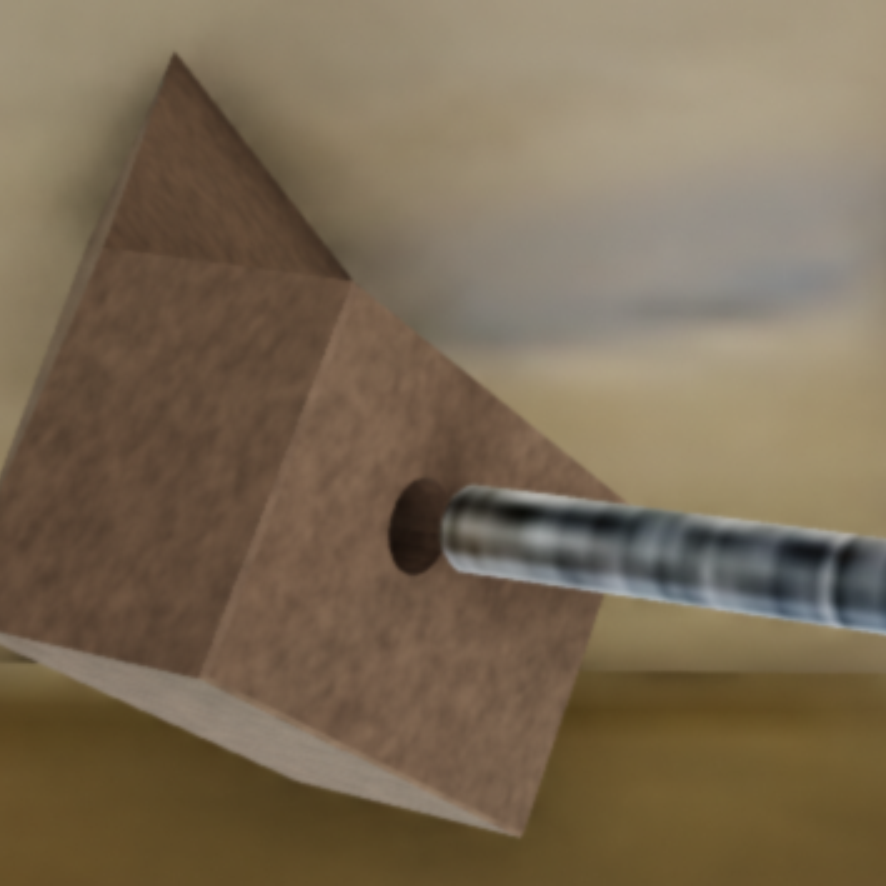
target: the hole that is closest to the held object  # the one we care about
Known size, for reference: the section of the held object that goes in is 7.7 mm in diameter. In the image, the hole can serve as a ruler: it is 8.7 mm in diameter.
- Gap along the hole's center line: 3.1 mm

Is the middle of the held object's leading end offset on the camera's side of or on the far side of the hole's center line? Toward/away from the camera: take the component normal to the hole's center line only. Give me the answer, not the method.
Far side

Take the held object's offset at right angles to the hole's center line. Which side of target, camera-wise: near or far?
Far.
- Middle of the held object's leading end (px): x=459, y=526

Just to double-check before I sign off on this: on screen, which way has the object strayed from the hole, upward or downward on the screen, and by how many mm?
Upward, 0.6 mm
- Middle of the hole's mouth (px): x=420, y=526
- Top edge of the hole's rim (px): x=429, y=477
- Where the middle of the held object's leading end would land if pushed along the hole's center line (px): x=431, y=521
